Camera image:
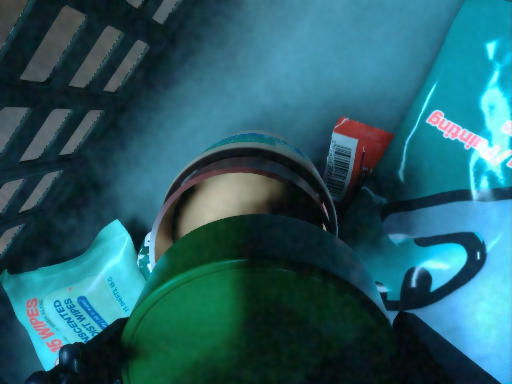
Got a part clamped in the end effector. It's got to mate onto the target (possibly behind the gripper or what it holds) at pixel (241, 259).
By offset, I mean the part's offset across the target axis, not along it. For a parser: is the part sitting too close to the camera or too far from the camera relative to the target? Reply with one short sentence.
It is too far from the camera.

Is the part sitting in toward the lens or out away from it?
out

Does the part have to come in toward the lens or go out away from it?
in

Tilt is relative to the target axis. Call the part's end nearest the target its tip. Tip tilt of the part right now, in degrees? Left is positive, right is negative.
+2°

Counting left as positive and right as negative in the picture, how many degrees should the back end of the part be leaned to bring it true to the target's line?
2°

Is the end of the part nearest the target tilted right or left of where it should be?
left

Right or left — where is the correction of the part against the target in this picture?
Left

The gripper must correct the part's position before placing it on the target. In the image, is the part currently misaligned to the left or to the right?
To the right

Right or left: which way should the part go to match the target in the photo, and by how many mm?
Left, 8.0 mm

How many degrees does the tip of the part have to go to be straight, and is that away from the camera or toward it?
6°, away from the camera

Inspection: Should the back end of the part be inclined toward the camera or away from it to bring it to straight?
The back end should be inclined 6° toward the camera.
